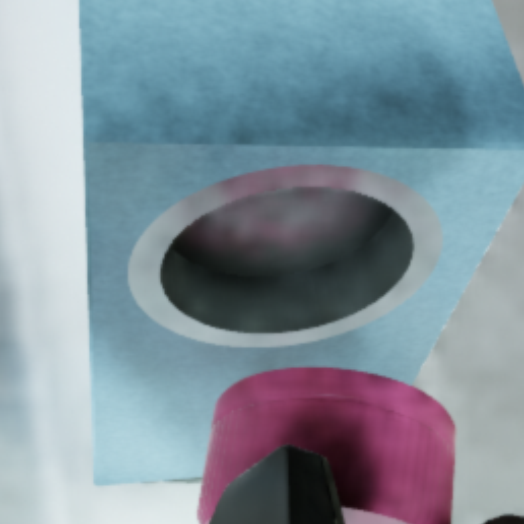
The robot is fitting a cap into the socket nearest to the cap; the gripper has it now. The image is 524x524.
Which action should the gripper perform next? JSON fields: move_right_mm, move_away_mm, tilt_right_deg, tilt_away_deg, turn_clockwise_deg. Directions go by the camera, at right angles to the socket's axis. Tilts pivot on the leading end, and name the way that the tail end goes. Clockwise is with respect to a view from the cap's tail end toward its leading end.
{"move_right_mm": -2.4, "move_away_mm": -13.6, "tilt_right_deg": 15, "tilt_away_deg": 0, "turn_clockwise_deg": 0}
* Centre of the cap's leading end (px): [335, 420]
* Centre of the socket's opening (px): [289, 268]
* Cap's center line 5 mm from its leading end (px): [331, 457]
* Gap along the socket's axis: 15.4 mm
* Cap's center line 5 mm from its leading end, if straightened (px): [342, 456]
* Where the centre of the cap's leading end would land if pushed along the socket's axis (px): [317, 319]
